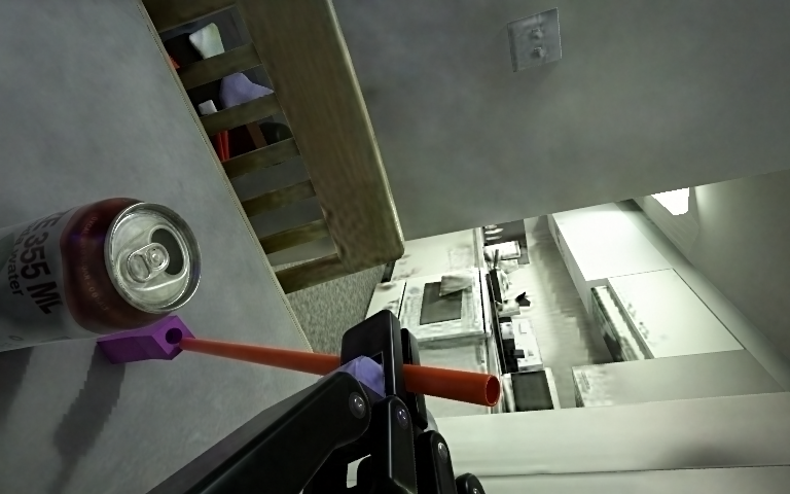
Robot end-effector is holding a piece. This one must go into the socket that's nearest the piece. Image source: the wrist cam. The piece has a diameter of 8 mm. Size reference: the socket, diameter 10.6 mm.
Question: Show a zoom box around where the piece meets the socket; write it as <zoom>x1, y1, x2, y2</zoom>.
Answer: <zoom>130, 300, 240, 410</zoom>
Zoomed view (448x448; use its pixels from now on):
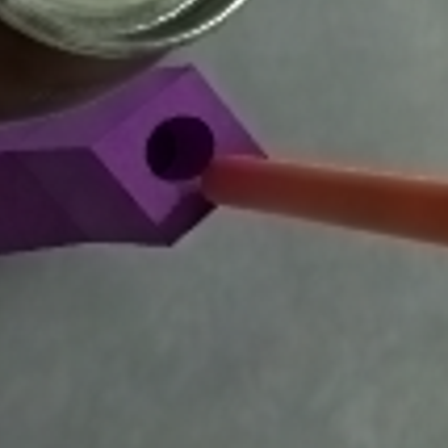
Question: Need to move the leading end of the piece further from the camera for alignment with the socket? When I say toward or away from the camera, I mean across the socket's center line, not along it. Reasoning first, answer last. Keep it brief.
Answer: Leading end at [226, 180], socket at [180, 149]
Gap along the axis ≈ 4.0 mm
Pushed straight in, it lands at [215, 180]
Its miss has a component of 37.9 px further from the camera
Scale that way ≈ 6.47 px/mm
Offset = 37.9 / 6.47 = 5.9 mm
=> no
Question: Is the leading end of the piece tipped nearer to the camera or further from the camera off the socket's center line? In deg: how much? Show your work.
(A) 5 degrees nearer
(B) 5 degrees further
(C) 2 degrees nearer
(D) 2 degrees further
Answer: If it were straight, the piece would be seen about 24° from end-on
It's seen about 19° from end-on
Its back end leans 24 - 19 = 5° nearer to the camera, so its leading end points further from the camera
=> B
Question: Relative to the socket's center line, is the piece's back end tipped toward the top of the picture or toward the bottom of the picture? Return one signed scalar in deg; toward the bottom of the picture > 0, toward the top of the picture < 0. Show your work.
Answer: Leading end at [226, 180]
50 mm back along its center line: [352, 199]
If it were straight, that would be at [384, 179]
The difference has a component of 19.0 px toward the bottom of the picture
At about 7.33 px/mm, that's 19.0 / 7.33 = 2.6 mm
Its back end leans asin(2.6 / 50) = 3° that way, so its leading end points toward the top of the picture
=> 3
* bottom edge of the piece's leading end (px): [223, 205]
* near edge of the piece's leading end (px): [199, 180]
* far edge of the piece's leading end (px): [252, 179]
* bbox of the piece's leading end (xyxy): [199, 154, 252, 205]
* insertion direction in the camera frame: [-0.77, 0.15, 0.62]
